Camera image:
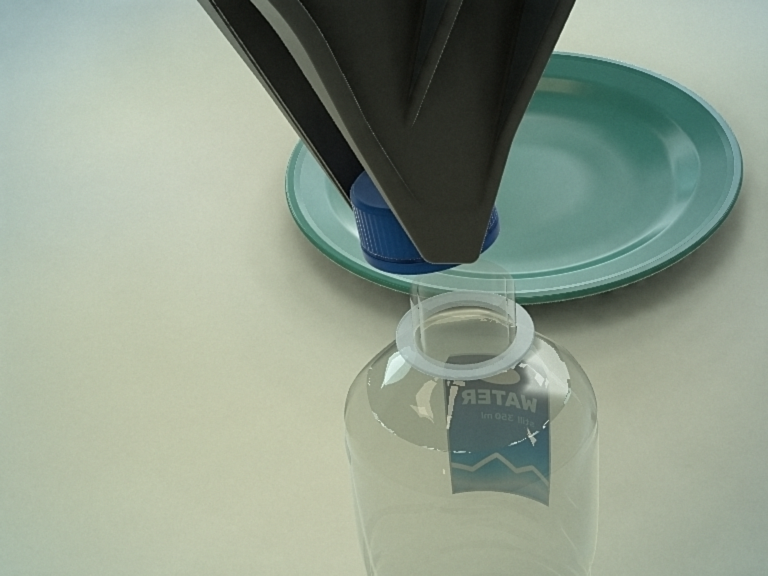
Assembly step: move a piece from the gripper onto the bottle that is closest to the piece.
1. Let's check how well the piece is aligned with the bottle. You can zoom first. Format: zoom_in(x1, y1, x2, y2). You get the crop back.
zoom_in(310, 180, 560, 430)
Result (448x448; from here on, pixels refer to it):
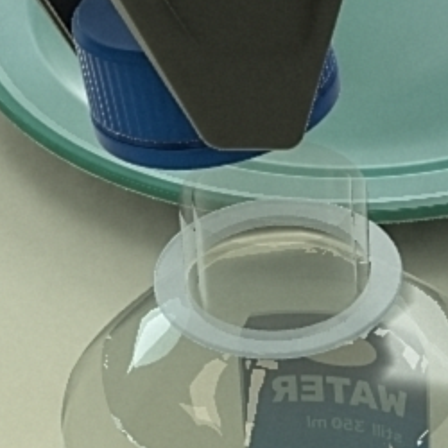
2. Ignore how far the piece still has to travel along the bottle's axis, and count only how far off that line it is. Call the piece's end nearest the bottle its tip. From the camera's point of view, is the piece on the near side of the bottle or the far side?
The near side.
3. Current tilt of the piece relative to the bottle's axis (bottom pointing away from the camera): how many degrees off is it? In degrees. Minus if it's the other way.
-6.8
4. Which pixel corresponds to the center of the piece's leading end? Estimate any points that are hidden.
x=217, y=105
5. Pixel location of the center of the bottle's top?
x=272, y=194
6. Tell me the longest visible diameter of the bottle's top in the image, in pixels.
189 px
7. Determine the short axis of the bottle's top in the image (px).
114 px
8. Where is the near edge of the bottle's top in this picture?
x=277, y=253
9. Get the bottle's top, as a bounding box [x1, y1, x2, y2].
[178, 138, 367, 253]
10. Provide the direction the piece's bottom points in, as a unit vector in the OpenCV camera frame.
[0.21, 0.85, 0.49]
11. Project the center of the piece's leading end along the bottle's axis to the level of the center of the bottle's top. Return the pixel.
x=227, y=236
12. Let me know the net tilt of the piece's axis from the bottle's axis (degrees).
9.9 deg
